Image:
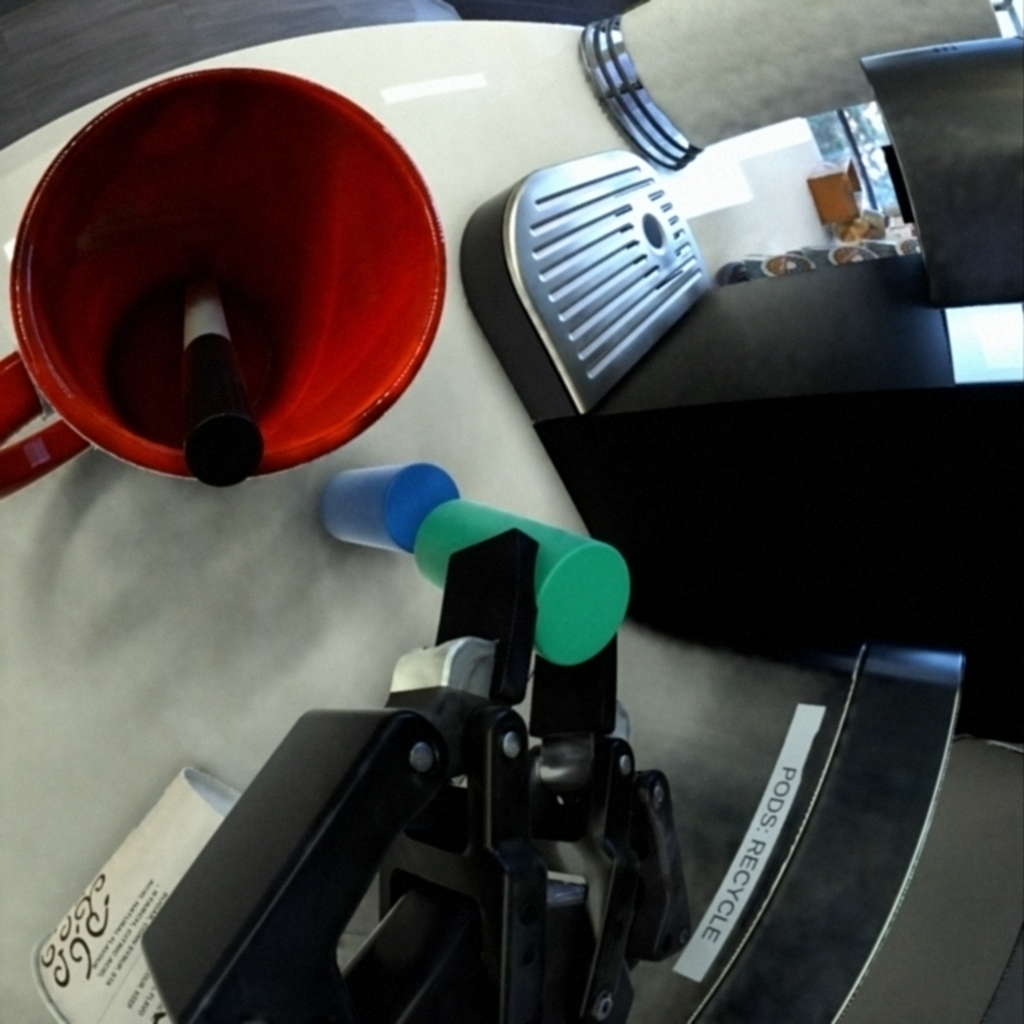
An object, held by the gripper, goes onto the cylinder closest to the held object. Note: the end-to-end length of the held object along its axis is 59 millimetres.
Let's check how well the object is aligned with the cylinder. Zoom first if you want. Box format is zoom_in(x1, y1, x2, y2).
zoom_in(330, 350, 740, 760)
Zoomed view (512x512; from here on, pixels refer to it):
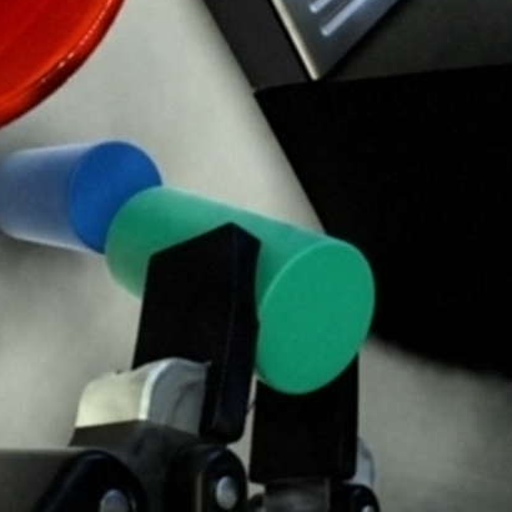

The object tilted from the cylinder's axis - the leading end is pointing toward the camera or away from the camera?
Away

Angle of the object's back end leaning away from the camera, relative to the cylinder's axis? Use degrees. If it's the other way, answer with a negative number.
-5

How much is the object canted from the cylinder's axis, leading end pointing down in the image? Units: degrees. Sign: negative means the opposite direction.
-10

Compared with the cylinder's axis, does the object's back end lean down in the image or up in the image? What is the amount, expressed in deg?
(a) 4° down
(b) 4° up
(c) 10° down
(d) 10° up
c

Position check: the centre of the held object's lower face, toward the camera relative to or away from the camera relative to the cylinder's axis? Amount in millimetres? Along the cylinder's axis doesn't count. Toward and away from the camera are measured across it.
7 mm away

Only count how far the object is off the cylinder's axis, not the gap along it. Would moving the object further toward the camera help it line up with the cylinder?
Yes

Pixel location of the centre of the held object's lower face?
[157, 243]

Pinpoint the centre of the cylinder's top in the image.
[118, 198]

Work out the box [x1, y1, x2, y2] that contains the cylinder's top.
[67, 140, 165, 255]

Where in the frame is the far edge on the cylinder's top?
[165, 204]

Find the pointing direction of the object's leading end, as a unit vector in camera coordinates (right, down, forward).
[-0.57, -0.18, 0.80]

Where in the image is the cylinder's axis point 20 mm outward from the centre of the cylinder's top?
[164, 200]

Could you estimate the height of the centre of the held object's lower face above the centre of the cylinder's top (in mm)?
10

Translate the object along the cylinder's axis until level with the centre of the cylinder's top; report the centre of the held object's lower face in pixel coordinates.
[136, 240]

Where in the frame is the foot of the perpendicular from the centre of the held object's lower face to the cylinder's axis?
[139, 199]
